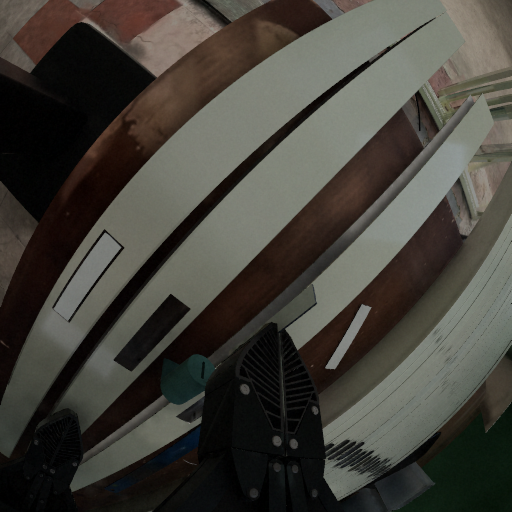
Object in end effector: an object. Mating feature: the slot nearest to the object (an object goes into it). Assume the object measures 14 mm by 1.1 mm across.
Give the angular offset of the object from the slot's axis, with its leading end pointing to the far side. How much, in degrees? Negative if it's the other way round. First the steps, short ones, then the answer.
If it were straight, the object would be seen about 55° from end-on
It's seen about 43° from end-on
Its tail end leans 55 - 43 = 12° to the near side, so its leading end points to the far side
Final answer: 12
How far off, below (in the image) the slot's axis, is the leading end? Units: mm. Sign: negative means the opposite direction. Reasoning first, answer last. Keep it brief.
Leading end at [228, 360], slot at [203, 369]
Gap along the axis ≈ 21.5 mm
Pushed straight in, it lands at [208, 374]
Its miss has a component of 6.7 px toward the bottom of the picture
Scale that way ≈ 1.45 px/mm
Offset = 6.7 / 1.45 = 4.6 mm
Final answer: 4.6
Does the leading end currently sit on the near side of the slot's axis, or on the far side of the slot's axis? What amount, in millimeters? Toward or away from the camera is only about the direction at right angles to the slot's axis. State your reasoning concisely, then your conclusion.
Leading end at [228, 360], slot at [203, 369]
Gap along the axis ≈ 21.5 mm
Pushed straight in, it lands at [208, 374]
Its miss has a component of 1.3 px to the far side
Scale that way ≈ 0.93 px/mm
Offset = 1.3 / 0.93 = 1.4 mm
Final answer: Far side, 1.4 mm
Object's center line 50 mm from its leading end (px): [280, 321]
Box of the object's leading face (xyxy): [226, 351, 230, 369]
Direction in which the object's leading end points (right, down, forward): [-0.61, 0.65, 0.45]
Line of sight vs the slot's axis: 49°
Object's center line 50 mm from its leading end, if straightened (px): [286, 316]
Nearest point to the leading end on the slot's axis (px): [223, 355]
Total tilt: 12°
